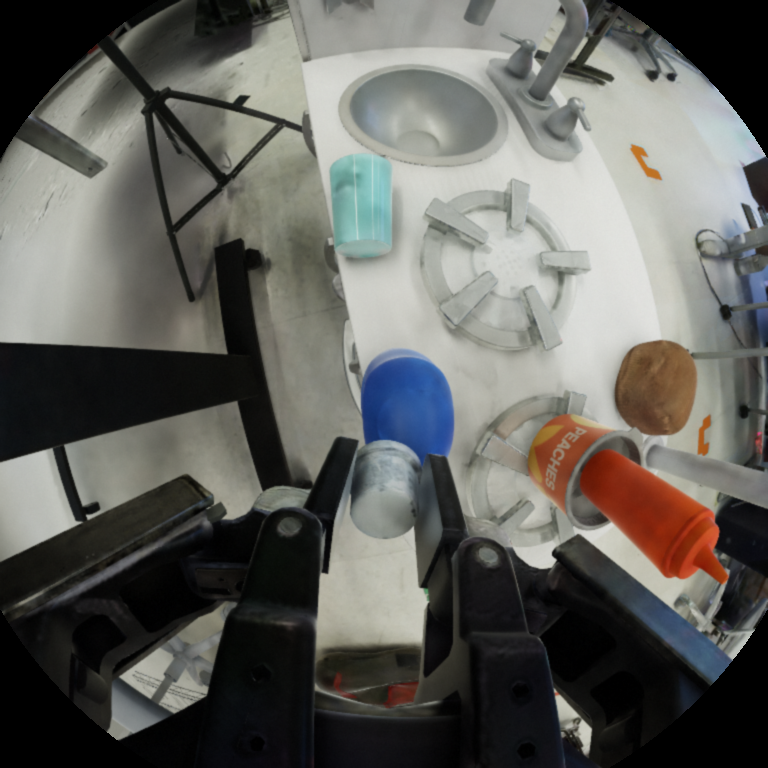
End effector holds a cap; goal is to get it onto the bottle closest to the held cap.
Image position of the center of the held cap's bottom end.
(385, 472)
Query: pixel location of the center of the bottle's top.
(413, 438)
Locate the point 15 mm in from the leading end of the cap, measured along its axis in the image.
(384, 496)
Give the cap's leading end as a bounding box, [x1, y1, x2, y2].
[349, 439, 422, 502]
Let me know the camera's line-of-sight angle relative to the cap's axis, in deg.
30
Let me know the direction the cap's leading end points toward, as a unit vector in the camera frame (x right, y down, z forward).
[0.02, -0.23, 0.97]
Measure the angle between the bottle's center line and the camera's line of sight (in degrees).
14
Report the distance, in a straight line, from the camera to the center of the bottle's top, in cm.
11.5 cm
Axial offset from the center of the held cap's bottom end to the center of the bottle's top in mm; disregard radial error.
Unclear from nearly end-on: about 6 to 18 mm. A side view would settle it.
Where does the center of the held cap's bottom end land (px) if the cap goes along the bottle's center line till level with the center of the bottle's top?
(385, 464)
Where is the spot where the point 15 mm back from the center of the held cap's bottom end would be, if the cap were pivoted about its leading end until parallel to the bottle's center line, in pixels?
(386, 488)
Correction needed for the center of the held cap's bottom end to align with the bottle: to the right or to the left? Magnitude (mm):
12 mm right
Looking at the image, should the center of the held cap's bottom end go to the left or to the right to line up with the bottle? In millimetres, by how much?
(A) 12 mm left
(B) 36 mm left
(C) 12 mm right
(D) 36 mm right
C
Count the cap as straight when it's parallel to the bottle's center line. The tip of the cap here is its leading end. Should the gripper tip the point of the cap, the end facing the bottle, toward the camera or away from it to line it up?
Away from it
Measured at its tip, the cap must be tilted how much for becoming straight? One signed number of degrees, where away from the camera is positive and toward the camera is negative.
+10°
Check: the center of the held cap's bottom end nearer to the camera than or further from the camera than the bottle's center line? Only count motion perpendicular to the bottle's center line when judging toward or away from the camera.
further
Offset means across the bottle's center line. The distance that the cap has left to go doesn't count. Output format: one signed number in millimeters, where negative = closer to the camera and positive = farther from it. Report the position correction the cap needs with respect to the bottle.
-7
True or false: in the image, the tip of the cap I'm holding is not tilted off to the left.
True
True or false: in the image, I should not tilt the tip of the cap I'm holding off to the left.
False
